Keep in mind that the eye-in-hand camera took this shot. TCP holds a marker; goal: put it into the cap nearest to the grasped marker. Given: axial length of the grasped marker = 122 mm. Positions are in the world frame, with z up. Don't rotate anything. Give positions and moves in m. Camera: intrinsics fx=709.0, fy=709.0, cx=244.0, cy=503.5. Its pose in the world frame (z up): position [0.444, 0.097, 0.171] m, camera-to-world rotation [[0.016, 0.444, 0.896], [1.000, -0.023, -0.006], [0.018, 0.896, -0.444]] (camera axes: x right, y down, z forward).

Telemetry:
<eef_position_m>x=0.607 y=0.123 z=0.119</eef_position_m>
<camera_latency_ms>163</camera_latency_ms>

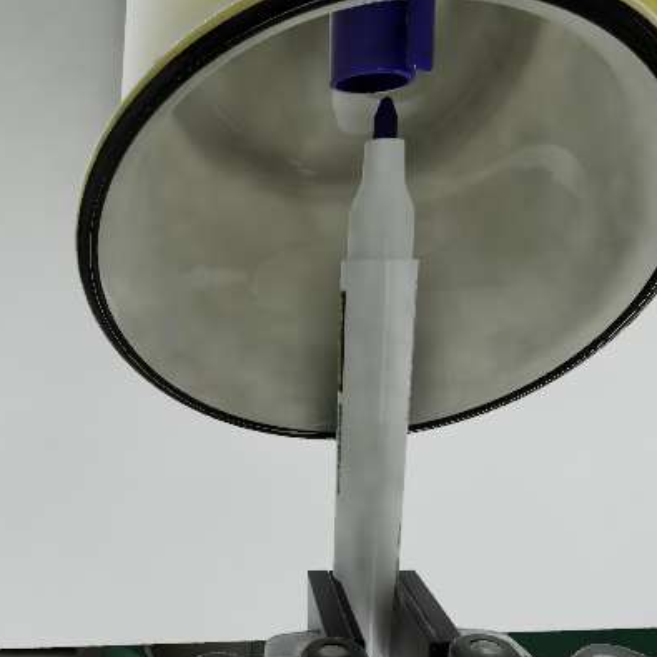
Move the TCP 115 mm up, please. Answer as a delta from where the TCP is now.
x=0.000 y=0.000 z=0.115
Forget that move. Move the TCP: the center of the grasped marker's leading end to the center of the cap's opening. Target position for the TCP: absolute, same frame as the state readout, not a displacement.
x=0.606 y=0.120 z=0.117
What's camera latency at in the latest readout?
163 ms
